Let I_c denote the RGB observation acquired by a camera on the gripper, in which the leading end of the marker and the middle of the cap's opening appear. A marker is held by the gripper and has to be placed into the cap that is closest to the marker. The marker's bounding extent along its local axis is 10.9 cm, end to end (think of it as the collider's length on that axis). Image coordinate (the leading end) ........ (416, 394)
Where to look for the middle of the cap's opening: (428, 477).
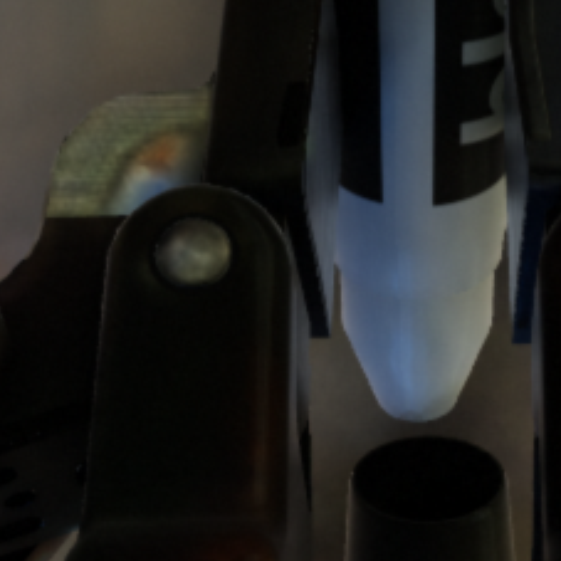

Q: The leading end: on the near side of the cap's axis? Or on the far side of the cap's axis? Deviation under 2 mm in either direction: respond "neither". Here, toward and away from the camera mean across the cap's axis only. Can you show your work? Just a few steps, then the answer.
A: Leading end at (416, 394), cap at (428, 477)
Gap along the axis ≈ 8.0 mm
Pushed straight in, it lands at (418, 462)
Its miss has a component of 15.7 px to the far side
Scale that way ≈ 5.64 px/mm
Offset = 15.7 / 5.64 = 2.8 mm
So: Far side
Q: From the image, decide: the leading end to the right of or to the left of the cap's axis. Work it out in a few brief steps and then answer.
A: Leading end at (416, 394), cap at (428, 477)
Gap along the axis ≈ 8.0 mm
Pushed straight in, it lands at (418, 462)
Its miss has a component of 9.4 px left
Scale that way ≈ 9.93 px/mm
Offset = 9.4 / 9.93 = 0.9 mm
So: Left
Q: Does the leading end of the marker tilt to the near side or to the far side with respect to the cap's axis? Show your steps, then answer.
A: If it were straight, the marker would be seen about 59° from end-on
It's seen about 48° from end-on
Its back end leans 59 - 48 = 11° to the near side, so its leading end points to the far side
So: Far side
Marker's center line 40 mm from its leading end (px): (416, 40)
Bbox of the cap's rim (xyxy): [354, 437, 501, 521]
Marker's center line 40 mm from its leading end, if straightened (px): (408, 8)
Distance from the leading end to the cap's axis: 2.9 mm
